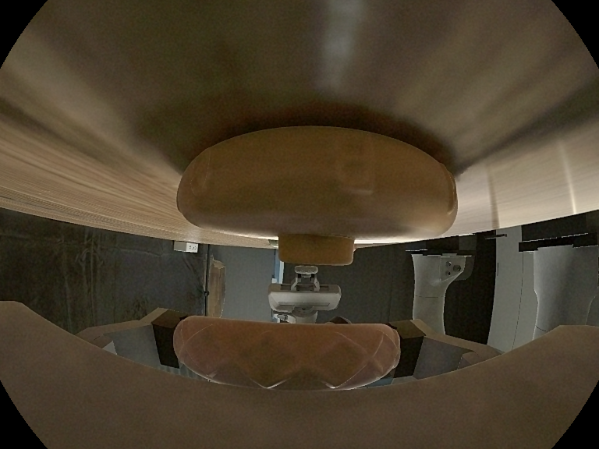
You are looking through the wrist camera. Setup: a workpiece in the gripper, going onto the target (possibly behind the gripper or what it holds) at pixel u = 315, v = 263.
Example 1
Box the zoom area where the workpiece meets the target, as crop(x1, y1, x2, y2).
crop(140, 119, 470, 449)
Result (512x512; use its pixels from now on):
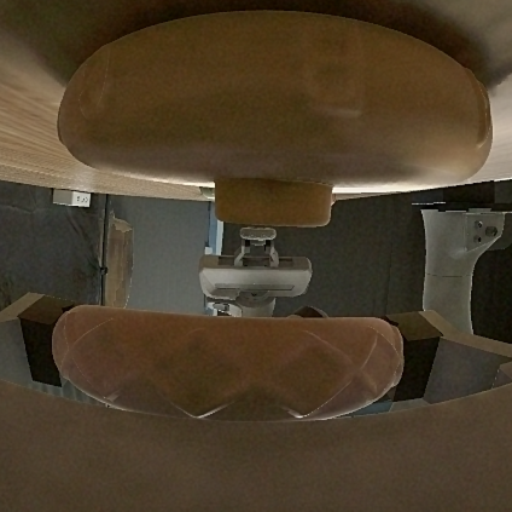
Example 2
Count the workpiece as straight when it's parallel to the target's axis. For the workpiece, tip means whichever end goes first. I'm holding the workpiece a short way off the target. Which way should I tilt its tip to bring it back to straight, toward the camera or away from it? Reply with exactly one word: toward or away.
toward
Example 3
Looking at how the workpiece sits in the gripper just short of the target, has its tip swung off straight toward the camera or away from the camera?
Its tip has swung 19° away from the camera.
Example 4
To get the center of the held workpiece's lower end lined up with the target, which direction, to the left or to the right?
Right
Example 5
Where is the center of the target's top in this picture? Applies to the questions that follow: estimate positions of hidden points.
(271, 223)
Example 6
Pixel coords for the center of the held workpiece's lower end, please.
(229, 320)
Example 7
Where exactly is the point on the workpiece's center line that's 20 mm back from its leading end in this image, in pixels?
(226, 404)
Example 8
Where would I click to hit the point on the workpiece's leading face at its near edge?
(214, 314)
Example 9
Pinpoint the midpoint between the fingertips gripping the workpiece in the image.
(229, 338)
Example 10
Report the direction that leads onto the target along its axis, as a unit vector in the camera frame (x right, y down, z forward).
[0.05, -0.99, 0.13]
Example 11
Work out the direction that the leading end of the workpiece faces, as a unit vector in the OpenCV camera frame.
[0.03, -0.90, 0.44]
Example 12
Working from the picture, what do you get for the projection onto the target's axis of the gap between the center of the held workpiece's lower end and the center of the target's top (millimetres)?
22.9 mm
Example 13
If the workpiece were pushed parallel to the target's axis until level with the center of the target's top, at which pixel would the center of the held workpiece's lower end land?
(234, 221)
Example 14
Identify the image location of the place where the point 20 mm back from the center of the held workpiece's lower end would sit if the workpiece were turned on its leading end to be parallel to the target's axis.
(226, 394)
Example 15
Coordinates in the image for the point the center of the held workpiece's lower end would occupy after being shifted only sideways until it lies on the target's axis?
(266, 322)
